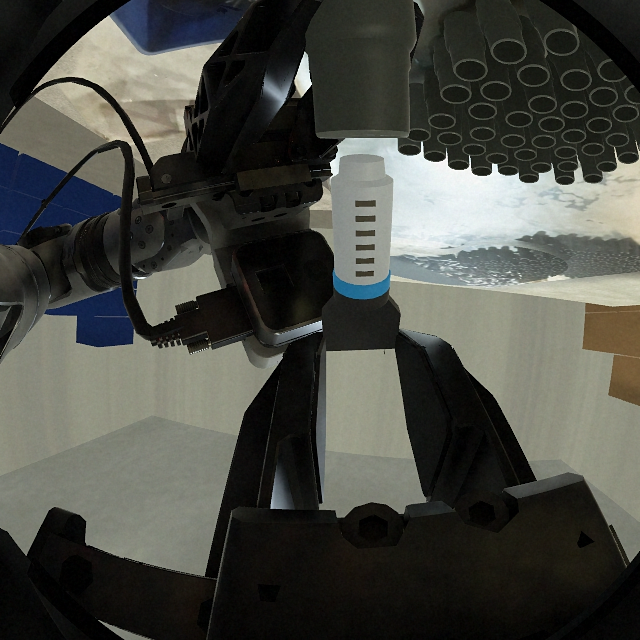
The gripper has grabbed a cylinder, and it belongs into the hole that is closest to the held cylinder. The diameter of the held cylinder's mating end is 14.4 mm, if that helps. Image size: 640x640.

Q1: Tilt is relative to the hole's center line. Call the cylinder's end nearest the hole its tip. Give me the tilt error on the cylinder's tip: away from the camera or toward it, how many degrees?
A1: Toward the camera, 9.8°
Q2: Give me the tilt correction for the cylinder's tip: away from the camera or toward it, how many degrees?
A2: Away from the camera, 9.8°
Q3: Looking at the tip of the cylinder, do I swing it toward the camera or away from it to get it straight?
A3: Away
